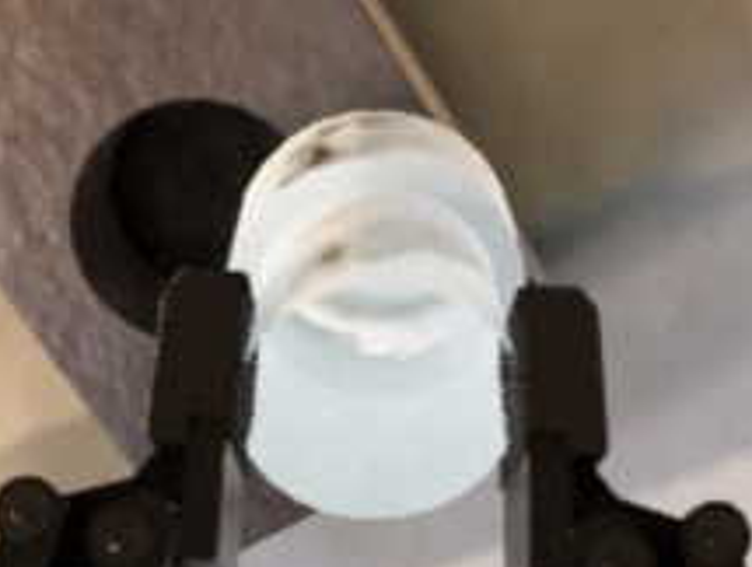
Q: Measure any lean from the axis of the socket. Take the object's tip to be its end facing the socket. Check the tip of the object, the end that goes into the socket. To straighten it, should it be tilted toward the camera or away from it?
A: Away from it
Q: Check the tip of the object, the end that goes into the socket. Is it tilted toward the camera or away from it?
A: Toward the camera
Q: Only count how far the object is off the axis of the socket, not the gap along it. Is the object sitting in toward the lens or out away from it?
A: in
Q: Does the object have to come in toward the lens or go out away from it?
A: out
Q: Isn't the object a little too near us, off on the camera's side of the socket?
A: Yes
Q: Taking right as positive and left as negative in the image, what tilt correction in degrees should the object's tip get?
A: 3°
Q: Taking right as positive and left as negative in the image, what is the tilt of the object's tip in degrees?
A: -3°
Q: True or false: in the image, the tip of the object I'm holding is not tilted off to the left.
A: False
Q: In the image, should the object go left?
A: Yes
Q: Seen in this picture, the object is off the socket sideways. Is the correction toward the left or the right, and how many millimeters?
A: Toward the left, 25 mm
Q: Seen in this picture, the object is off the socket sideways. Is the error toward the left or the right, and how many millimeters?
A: Toward the right, 25 mm
